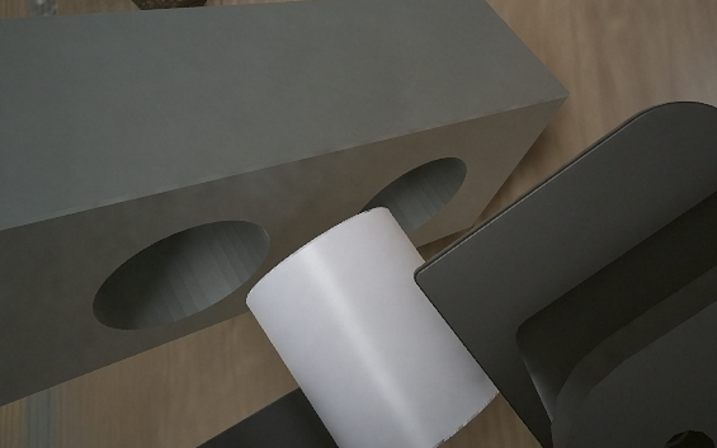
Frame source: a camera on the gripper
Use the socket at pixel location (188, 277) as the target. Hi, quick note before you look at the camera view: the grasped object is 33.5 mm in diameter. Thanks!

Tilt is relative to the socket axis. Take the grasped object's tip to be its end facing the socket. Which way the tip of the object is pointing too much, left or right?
It points too much to the left.
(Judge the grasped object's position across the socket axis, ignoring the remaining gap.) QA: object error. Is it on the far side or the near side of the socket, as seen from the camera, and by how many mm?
Near side, 12.0 mm
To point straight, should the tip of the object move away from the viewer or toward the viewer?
away
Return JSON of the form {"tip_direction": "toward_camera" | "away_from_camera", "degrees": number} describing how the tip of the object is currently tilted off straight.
{"tip_direction": "toward_camera", "degrees": 13}
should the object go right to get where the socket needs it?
no
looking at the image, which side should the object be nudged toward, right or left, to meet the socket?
left
